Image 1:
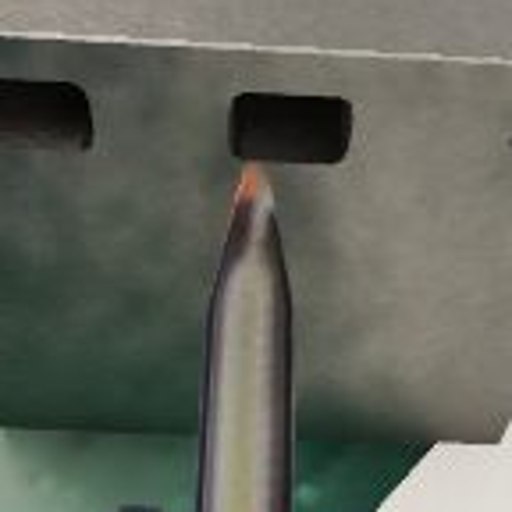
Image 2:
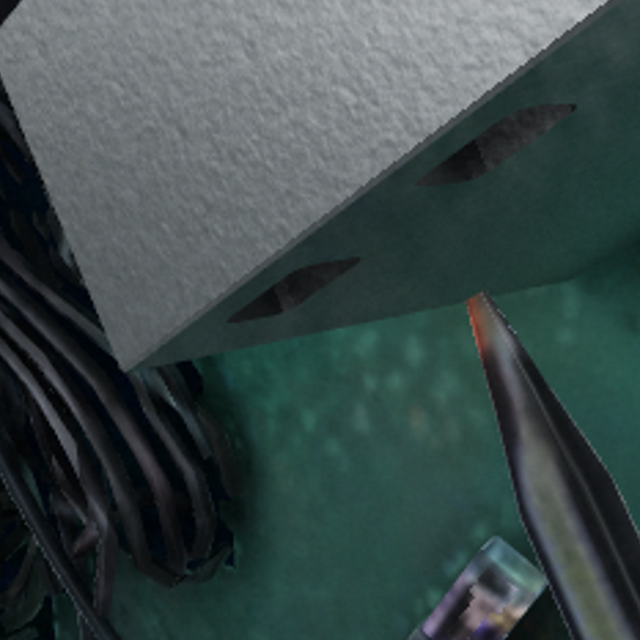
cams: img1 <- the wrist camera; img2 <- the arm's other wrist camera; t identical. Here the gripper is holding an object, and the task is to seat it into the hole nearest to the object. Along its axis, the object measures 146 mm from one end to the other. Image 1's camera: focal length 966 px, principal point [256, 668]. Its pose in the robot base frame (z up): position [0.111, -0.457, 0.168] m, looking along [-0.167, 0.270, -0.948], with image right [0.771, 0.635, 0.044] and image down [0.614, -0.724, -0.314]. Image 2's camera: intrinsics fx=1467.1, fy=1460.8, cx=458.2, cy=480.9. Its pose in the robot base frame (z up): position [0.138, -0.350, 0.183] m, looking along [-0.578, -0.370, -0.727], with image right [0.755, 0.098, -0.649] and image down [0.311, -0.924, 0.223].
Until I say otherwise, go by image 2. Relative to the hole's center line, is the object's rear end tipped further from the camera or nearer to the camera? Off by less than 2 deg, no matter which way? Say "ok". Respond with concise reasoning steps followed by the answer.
If it were straight, the object would be seen about 80° from end-on
It's seen about 81° from end-on
Its rear end leans 81 - 80 = 1° further from the camera, so its leading end points nearer to the camera
Final answer: ok

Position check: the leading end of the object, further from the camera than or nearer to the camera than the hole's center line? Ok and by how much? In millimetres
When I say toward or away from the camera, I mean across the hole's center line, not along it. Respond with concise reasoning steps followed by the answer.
Image 2: leading end at [475, 295], hole at [495, 146]
Image 1: leading end at [256, 167], hole at [290, 130]
Let g be the gap along the axis, d the offset away from image 2's camera, and s the offset to the right in image 2
s ≈ -7.1 mm
In image 2 it looks 11.6 mm out along the axis: 0.97 g + 0.26 d + 0.01 s = 11.6
In image 1 it looks -3.9 mm across the axis (right is positive): -0.67 d + 0.75 s = -3.9
Solving: g = 12.6 mm, d = -2.1 mm
Final answer: nearer, 2.1 mm

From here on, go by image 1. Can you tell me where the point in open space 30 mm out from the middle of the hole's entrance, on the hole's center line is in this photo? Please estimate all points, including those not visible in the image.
[286, 327]

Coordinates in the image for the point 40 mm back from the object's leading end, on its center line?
[244, 474]

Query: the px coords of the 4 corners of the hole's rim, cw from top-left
[229, 91], [357, 98], [346, 166], [228, 159]

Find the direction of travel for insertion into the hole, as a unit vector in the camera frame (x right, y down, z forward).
[0.02, -0.95, 0.32]

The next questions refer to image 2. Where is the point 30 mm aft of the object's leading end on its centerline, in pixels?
[608, 593]

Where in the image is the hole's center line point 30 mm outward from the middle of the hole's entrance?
[622, 439]

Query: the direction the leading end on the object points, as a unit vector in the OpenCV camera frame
[-0.40, -0.91, 0.04]

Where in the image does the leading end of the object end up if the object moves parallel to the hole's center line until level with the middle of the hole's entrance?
[422, 172]

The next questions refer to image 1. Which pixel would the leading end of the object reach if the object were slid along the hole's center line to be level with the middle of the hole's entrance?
[258, 86]
